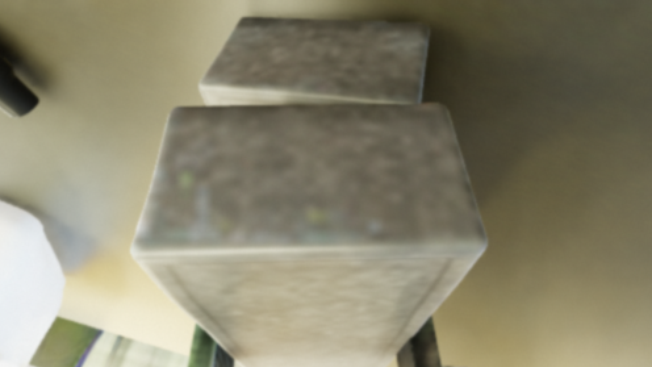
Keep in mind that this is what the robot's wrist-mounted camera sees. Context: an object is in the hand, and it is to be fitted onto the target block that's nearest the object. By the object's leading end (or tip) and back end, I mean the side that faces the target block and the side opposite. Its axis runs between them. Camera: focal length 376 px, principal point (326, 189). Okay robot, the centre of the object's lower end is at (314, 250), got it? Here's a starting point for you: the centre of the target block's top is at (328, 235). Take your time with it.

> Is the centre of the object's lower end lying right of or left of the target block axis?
Left
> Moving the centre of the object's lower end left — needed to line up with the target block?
No
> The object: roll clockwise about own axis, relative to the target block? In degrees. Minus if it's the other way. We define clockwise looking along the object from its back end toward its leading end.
7
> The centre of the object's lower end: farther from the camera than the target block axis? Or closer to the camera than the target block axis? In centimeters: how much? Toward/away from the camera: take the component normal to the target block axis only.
Closer, 0.7 cm
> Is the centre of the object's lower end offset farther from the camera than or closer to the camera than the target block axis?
Closer
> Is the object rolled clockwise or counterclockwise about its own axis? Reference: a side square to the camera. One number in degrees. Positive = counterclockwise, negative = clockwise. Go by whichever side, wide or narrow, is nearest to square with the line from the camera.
0
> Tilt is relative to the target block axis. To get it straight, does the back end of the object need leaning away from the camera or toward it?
Away from the camera
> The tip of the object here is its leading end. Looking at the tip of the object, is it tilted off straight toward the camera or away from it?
Away
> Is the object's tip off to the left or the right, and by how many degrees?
The left, 15°
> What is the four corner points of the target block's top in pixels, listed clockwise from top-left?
(191, 82), (423, 101), (393, 308), (291, 287)
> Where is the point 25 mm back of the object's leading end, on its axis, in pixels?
(315, 332)
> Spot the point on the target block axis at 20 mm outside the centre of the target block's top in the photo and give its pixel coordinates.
(313, 290)
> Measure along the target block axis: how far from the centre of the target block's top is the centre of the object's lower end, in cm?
1.0 cm
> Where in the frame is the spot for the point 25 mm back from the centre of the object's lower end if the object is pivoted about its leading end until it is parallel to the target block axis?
(291, 330)
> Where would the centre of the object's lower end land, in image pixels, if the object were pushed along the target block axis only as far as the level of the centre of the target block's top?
(321, 223)
